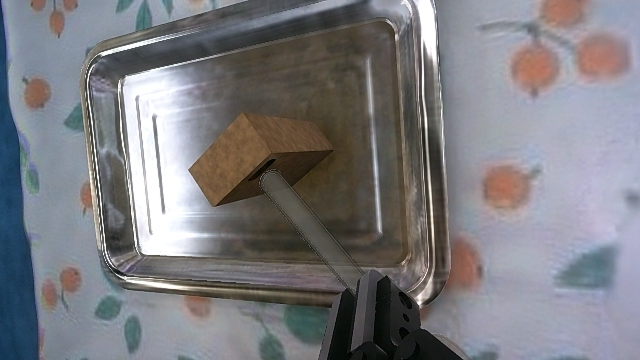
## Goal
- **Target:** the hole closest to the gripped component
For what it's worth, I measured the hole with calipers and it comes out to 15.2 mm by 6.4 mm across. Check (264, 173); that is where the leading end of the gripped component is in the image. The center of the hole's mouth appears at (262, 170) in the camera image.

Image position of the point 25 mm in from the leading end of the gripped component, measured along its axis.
(302, 217)

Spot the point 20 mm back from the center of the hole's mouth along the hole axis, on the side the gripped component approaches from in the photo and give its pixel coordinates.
(288, 207)

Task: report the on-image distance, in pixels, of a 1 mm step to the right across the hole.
2.4

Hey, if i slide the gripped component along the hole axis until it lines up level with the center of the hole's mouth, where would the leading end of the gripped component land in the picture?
(262, 169)

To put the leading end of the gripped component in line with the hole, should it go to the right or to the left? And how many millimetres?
0.1 mm left

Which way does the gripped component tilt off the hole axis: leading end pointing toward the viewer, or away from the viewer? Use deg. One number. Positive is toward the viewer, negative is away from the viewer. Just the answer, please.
1

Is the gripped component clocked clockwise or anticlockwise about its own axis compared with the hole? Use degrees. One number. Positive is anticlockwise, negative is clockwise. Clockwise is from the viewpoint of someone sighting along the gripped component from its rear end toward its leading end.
-25

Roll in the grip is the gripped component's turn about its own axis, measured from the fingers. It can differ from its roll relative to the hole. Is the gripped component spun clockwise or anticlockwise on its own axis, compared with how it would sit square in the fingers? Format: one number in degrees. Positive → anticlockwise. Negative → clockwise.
-30

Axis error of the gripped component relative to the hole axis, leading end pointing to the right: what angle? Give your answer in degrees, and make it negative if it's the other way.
-5
